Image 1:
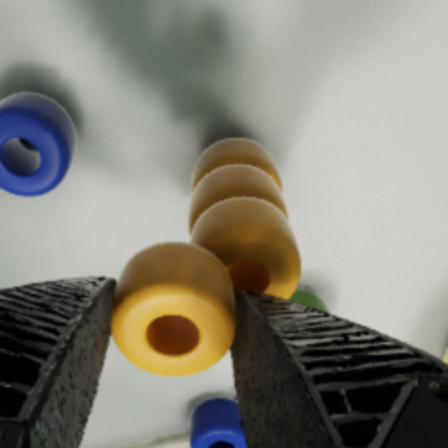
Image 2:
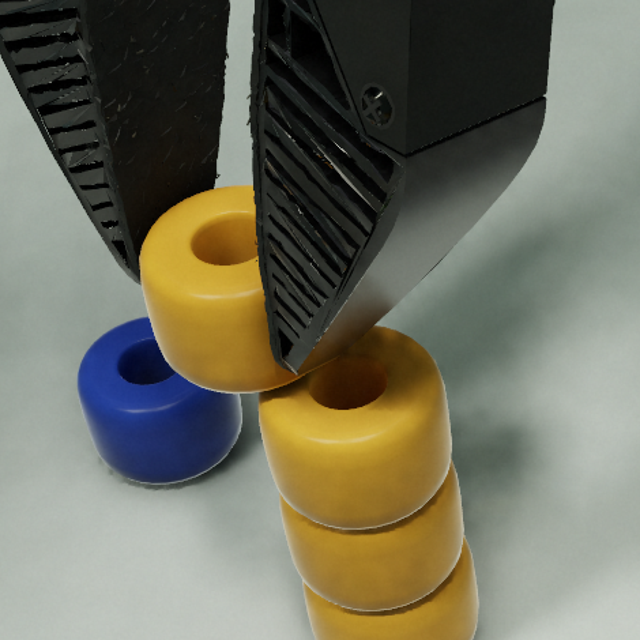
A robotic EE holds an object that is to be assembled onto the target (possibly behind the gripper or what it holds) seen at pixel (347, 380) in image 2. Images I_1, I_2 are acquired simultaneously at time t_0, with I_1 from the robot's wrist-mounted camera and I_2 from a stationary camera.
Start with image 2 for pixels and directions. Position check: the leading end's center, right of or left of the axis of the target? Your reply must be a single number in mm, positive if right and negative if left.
-12

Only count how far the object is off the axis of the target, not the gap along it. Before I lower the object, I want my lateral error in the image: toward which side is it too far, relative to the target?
The left.

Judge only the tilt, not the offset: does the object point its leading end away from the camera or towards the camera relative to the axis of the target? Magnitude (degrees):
1° towards

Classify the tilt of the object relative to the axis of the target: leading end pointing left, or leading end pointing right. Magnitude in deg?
0°

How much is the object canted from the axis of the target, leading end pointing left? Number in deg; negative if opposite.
0

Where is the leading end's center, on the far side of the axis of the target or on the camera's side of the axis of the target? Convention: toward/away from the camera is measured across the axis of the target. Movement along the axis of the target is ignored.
far side
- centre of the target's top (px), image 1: (245, 279)
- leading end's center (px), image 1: (174, 284)
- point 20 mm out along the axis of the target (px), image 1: (253, 334)
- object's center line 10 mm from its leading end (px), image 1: (173, 310)
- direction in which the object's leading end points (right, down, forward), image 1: [0.05, -0.59, 0.81]
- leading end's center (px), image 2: (252, 337)
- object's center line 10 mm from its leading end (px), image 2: (241, 286)
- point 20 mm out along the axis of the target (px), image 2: (329, 276)
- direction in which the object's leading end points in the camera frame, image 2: [0.07, 0.68, 0.73]
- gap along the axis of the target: 1 mm
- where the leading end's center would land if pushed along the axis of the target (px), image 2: (253, 342)
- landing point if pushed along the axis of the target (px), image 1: (175, 282)

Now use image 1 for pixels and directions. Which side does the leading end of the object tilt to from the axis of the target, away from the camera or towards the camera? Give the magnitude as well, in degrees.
1° away

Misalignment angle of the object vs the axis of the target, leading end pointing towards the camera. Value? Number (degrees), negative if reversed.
-1
